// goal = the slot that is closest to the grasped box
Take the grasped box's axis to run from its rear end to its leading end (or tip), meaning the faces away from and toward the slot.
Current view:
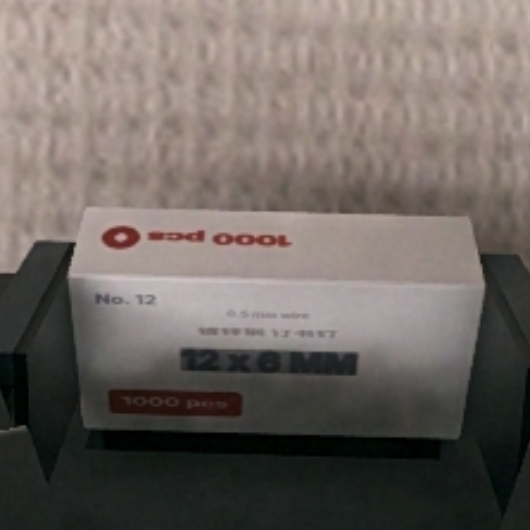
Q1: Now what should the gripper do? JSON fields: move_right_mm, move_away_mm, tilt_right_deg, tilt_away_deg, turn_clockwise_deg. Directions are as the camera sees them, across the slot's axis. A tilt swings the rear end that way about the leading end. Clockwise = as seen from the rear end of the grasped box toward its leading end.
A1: {"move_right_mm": 0.2, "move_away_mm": 3.5, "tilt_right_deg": 0, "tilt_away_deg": 16, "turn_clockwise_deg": 0}
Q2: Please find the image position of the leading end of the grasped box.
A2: (271, 396)
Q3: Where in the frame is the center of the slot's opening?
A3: (272, 424)
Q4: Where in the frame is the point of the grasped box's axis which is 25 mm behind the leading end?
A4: (276, 271)
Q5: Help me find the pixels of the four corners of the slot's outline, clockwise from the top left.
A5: (102, 391), (444, 400), (460, 460), (84, 449)
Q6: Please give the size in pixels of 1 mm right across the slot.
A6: 6.3
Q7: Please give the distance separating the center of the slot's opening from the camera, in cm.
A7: 17.3 cm
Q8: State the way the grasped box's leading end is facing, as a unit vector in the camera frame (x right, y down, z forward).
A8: [-0.02, 0.85, 0.53]
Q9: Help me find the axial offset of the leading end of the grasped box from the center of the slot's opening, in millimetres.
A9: 7 mm
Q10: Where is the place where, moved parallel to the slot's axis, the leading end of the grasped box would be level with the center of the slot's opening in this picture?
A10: (270, 437)
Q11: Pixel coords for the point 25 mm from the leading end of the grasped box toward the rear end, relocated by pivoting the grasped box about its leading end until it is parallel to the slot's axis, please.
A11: (276, 245)
